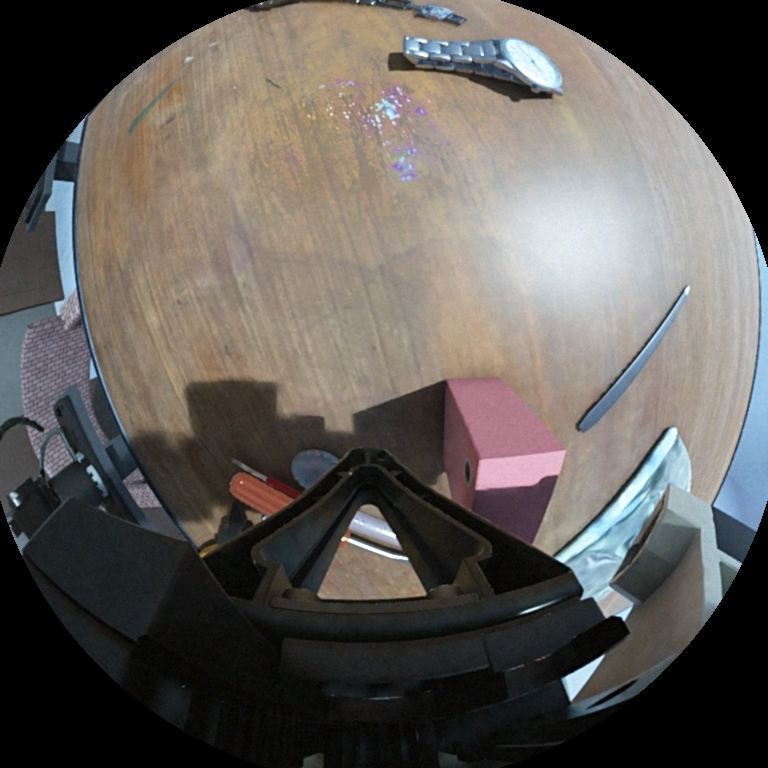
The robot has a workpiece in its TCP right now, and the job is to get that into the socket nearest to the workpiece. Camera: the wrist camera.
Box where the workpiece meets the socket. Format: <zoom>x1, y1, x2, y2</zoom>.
<zoom>240, 390, 480, 630</zoom>
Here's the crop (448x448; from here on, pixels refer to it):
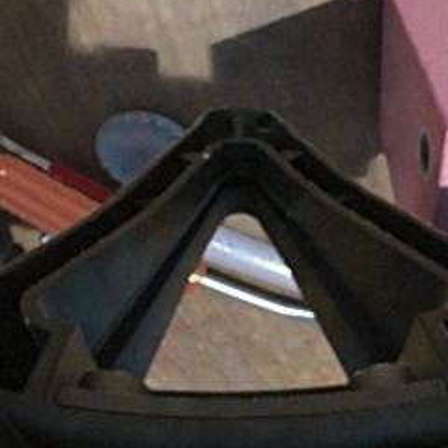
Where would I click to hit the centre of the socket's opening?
[424, 154]
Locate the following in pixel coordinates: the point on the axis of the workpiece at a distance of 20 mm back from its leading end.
[174, 136]
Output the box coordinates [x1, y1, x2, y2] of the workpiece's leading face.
[274, 127, 278, 164]
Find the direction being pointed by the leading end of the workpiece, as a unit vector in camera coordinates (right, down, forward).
[0.99, 0.05, -0.10]
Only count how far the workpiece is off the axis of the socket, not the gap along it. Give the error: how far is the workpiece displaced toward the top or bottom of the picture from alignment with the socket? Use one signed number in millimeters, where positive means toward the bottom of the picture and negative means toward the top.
-3 mm
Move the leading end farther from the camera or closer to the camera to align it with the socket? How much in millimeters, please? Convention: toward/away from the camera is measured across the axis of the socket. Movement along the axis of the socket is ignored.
Closer, 1 mm
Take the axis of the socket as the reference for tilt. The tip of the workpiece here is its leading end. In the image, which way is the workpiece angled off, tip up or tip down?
Tip down
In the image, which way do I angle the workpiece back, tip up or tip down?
Tip up
